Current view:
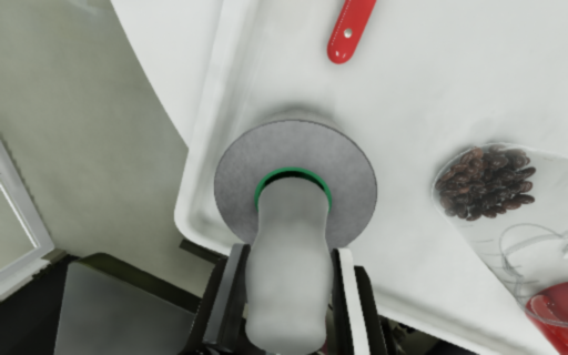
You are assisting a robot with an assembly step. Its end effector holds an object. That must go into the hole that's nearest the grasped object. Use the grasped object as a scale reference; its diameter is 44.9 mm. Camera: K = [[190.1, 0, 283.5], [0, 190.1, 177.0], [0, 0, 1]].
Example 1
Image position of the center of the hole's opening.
[292, 202]
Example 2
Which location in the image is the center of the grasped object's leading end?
[293, 206]
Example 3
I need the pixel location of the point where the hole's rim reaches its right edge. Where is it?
[327, 206]
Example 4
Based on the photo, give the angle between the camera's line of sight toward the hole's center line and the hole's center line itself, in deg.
34°
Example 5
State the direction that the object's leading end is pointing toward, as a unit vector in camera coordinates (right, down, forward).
[0.08, -0.53, 0.85]
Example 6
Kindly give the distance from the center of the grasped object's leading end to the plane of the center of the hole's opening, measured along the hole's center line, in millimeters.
4 mm
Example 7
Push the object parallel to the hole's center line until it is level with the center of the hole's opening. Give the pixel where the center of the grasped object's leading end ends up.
[293, 203]
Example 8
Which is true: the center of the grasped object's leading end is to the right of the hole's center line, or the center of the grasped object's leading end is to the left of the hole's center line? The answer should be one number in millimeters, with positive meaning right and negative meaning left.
1
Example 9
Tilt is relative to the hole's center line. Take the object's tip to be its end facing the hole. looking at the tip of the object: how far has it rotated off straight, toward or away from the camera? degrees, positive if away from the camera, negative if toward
-6°
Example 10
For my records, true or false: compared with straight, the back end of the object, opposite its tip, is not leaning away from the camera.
False
